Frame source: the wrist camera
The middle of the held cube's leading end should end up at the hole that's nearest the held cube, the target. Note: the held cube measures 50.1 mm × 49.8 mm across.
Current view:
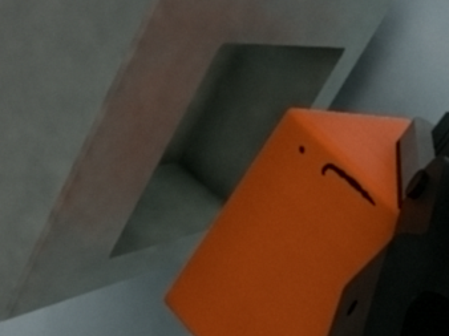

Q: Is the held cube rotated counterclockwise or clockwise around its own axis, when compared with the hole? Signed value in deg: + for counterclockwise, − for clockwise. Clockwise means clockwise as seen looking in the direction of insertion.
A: -2
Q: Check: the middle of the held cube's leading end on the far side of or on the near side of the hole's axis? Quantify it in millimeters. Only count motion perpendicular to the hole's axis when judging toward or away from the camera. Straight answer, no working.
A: 8 mm to the far side
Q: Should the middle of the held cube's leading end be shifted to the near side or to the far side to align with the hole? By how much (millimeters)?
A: 8 mm to the near side
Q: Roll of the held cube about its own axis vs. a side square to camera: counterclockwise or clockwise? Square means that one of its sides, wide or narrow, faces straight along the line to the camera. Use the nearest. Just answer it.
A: Counterclockwise
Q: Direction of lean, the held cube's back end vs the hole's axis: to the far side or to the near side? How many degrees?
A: 5 degrees to the near side
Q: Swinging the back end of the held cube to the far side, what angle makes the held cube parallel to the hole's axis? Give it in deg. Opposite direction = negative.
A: 5
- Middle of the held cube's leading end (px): [290, 203]
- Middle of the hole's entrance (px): [234, 147]
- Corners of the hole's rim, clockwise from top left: [221, 42], [346, 47], [243, 219], [106, 259]
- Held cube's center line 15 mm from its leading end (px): [336, 249]
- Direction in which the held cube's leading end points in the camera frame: [-0.66, -0.67, 0.33]
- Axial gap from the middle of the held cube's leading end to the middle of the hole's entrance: 15 mm
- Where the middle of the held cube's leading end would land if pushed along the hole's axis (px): [241, 160]
